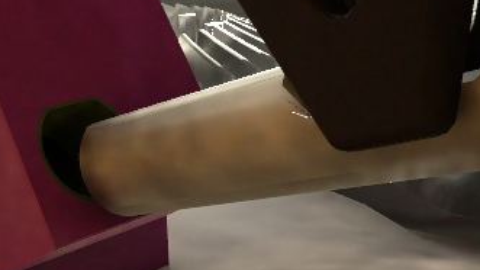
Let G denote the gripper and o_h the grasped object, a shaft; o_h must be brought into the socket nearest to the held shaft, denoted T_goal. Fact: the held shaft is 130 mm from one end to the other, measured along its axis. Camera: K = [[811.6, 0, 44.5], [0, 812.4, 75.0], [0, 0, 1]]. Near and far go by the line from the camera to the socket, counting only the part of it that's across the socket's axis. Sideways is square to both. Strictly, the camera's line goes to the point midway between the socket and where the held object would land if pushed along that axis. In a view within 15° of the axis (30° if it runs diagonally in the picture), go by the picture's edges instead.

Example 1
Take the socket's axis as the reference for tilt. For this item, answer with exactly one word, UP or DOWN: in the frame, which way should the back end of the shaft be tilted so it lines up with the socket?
UP
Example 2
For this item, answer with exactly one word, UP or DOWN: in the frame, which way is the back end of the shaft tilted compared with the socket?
DOWN
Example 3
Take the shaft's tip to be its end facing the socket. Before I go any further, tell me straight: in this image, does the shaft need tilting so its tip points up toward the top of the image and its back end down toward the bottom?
No
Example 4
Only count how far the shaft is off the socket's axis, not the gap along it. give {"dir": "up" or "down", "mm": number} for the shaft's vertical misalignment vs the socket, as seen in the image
{"dir": "down", "mm": 5.9}
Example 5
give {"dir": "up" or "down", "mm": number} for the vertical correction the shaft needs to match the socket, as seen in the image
{"dir": "up", "mm": 5.9}
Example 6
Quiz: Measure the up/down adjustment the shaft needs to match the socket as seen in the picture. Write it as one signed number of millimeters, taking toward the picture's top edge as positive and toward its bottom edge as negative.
+5.9 mm
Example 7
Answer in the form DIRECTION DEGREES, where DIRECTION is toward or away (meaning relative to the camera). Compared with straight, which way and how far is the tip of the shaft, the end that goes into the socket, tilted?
away 5
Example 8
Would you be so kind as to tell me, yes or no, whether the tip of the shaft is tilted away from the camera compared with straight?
Yes
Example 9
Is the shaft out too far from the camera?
Yes
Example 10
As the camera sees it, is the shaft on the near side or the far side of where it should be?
the far side
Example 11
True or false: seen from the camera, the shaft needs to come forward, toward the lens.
True
